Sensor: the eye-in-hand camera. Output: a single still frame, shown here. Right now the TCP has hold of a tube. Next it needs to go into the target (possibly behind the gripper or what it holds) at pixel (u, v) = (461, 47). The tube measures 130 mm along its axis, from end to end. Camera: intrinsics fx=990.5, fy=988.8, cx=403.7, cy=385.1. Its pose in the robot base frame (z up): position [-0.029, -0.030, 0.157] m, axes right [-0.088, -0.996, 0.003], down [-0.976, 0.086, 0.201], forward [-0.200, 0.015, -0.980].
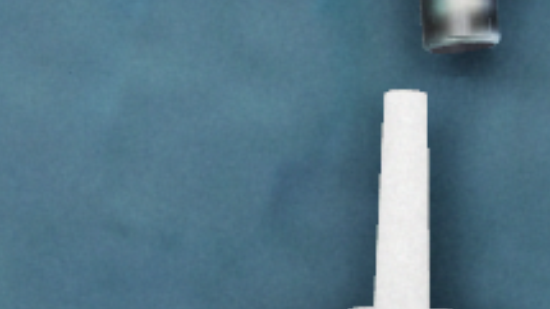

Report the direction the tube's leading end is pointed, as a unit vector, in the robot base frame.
[0.99, -0.11, -0.06]
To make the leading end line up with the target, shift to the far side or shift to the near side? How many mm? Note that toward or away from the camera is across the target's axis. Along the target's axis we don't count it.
Unclear from this view: probably between 2 mm to the near side and 11 mm to the far side. A closer look or another angle would help.
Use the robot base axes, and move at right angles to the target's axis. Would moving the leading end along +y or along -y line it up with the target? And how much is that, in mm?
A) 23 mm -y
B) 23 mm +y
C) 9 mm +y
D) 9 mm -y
D
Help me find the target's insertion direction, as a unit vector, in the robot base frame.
[1.00, 0.00, 0.00]
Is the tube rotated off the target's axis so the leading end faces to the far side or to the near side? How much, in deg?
far side, 4°
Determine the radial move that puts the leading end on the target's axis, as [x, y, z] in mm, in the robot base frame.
[0.0, -8.5, -2.5]
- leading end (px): (405, 93)
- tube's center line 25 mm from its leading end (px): (402, 270)
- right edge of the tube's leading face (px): (427, 94)
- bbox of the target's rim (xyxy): [429, 42, 494, 52]
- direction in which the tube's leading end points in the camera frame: [0.02, -0.99, -0.14]
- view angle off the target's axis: 83°
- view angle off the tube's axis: 82°
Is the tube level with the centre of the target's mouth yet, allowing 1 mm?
no
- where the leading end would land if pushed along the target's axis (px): (402, 51)
